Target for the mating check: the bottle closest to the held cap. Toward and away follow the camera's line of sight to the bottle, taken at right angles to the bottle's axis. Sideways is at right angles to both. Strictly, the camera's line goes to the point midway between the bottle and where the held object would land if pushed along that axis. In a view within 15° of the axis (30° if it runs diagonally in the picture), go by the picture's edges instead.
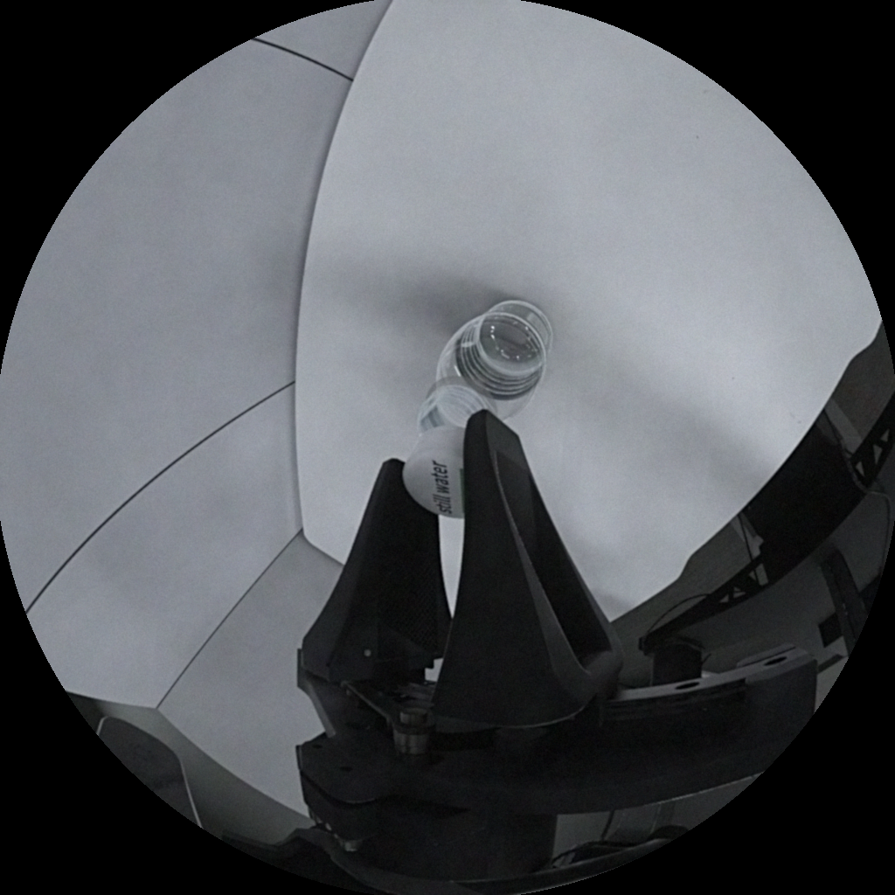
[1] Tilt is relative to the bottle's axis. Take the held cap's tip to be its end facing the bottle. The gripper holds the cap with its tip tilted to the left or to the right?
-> The tip is tilted to the left.
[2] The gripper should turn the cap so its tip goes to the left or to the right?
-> So the tip goes to the right.
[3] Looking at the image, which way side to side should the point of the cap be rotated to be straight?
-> Right
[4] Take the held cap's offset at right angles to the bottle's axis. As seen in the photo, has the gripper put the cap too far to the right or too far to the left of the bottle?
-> It has put it too far to the right.
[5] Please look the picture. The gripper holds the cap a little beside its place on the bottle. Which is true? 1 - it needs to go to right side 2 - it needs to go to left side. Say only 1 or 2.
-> 2
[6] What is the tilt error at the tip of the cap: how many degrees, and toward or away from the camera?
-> 4.0° toward the camera
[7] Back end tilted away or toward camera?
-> away
